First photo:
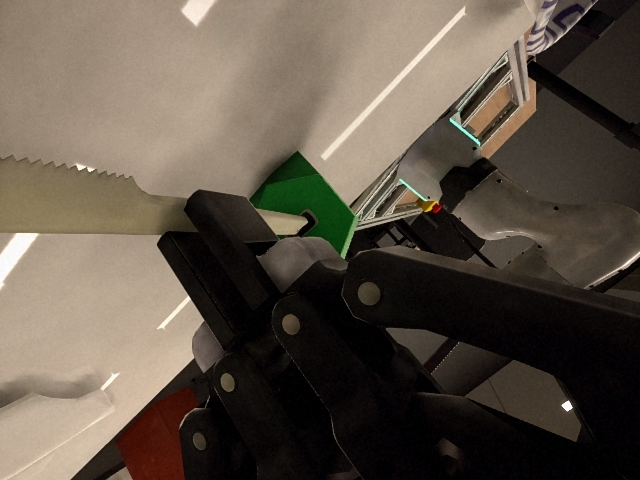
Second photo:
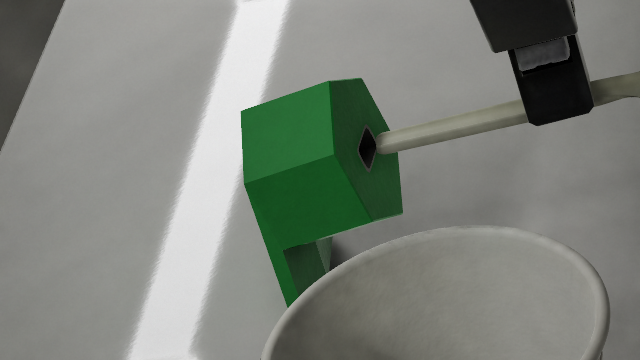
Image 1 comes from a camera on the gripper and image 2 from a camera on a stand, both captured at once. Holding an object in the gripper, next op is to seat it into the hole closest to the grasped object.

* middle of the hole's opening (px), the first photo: [300, 226]
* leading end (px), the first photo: [301, 225]
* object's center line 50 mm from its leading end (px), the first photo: [230, 220]
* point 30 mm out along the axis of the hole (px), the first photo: [282, 226]
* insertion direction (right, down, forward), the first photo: [0.18, -0.04, 0.98]
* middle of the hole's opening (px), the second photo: [367, 148]
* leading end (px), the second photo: [376, 145]
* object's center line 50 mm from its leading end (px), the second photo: [523, 110]
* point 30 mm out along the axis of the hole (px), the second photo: [447, 121]
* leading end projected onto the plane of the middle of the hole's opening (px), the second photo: [365, 148]
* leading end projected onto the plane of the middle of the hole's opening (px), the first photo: [303, 225]
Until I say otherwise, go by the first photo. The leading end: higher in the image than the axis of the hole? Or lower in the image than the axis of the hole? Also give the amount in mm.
higher, 0.4 mm
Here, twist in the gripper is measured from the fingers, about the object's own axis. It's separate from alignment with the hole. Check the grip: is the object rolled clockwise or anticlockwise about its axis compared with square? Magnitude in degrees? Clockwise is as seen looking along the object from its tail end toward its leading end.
clockwise, 3 degrees
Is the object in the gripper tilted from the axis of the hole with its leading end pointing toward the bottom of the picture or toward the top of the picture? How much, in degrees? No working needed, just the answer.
down, 1 degree
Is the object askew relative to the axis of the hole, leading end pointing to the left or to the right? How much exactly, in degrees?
right, 15 degrees
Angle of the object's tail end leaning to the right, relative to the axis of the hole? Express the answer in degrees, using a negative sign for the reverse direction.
-15
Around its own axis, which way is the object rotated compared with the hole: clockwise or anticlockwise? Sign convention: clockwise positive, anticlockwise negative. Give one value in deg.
0
